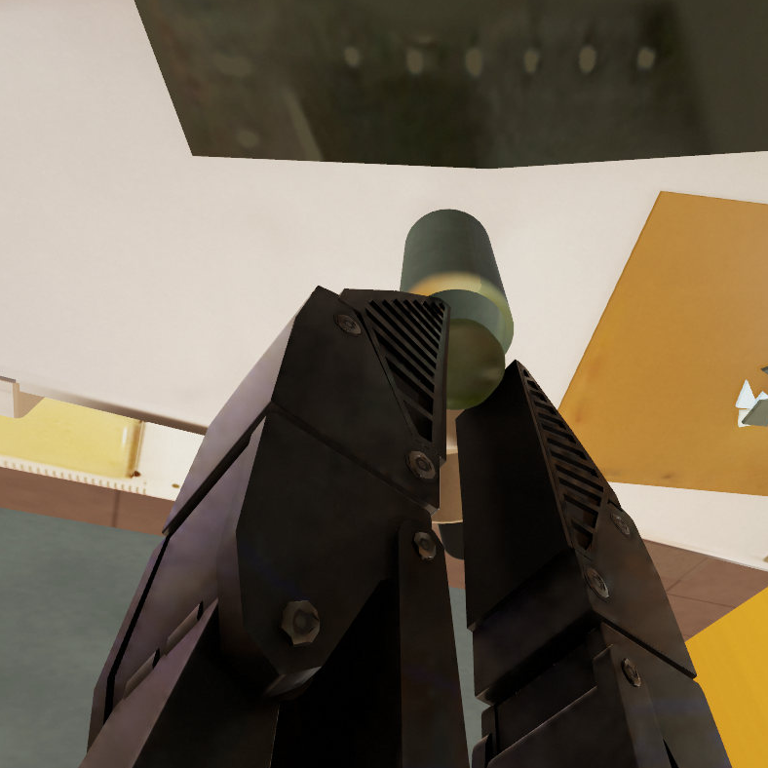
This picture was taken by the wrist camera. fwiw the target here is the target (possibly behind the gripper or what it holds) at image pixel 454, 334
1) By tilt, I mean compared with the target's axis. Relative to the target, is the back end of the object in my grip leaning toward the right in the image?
Yes

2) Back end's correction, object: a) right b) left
b

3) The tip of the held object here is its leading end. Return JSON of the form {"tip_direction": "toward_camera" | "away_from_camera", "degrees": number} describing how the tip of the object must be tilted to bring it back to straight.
{"tip_direction": "toward_camera", "degrees": 14}
